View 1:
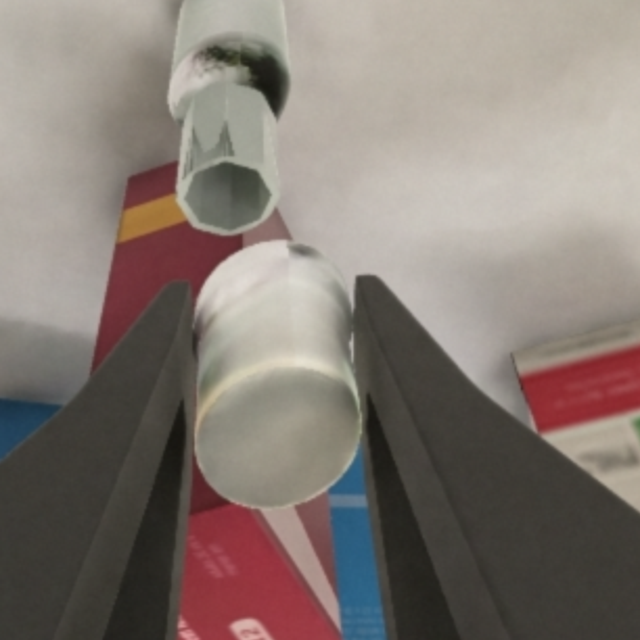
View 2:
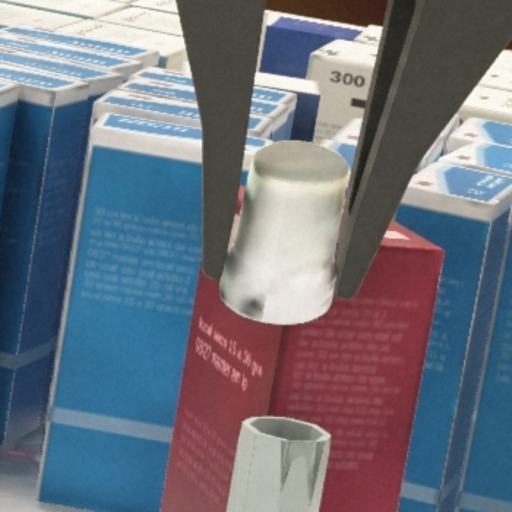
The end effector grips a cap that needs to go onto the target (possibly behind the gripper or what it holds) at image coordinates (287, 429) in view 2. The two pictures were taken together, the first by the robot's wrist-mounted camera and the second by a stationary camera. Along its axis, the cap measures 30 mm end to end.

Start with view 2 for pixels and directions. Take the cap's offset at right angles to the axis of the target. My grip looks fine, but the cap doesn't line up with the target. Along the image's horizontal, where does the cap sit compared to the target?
To the left of it.
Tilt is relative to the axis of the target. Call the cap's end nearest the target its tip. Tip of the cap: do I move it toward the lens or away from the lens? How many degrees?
Toward the lens, 18°
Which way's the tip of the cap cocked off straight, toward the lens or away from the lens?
Away
